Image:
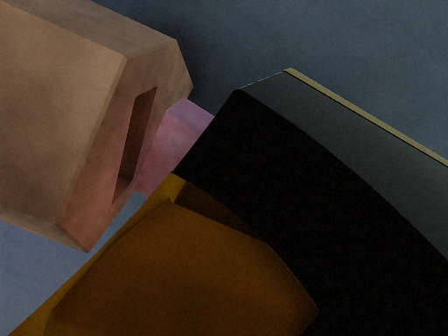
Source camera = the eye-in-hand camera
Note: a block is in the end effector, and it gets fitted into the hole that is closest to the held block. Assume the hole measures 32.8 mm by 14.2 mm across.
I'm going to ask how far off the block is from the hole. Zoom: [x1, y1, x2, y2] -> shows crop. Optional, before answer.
[40, 30, 280, 270]
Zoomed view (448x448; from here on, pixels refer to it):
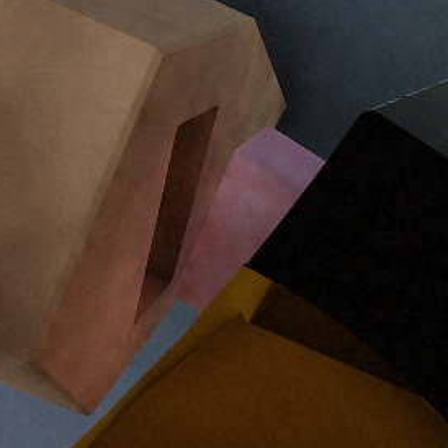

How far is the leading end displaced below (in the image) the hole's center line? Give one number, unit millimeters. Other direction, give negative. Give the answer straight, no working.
-2.9

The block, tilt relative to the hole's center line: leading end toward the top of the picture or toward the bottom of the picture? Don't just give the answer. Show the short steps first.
Leading end at (215, 214)
10 mm back along its center line: (272, 250)
If it were straight, that would be at (277, 240)
The difference has a component of 11.2 px toward the bottom of the picture
At about 6.55 px/mm, that's 11.2 / 6.55 = 1.7 mm
Its tail end leans asin(1.7 / 10) = 10° that way, so its leading end points toward the top of the picture
Answer: Up

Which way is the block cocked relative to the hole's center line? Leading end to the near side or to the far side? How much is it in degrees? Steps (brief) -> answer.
If it were straight, the block would be seen about 80° from end-on
It's seen about 78° from end-on
Its tail end leans 80 - 78 = 2° to the near side, so its leading end points to the far side
Answer: Far side, 2°

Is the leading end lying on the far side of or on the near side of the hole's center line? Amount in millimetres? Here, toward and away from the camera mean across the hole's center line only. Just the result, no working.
Far side, 5.9 mm

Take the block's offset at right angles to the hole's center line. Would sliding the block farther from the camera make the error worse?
Yes

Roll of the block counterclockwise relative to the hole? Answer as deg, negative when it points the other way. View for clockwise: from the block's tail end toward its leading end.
7
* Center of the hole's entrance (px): (174, 219)
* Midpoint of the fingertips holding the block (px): (377, 312)
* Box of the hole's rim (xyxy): [130, 97, 221, 332]
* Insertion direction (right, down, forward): [-0.92, -0.39, -0.08]
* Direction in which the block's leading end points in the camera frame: [-0.84, -0.54, -0.04]
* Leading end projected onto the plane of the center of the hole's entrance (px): (191, 204)
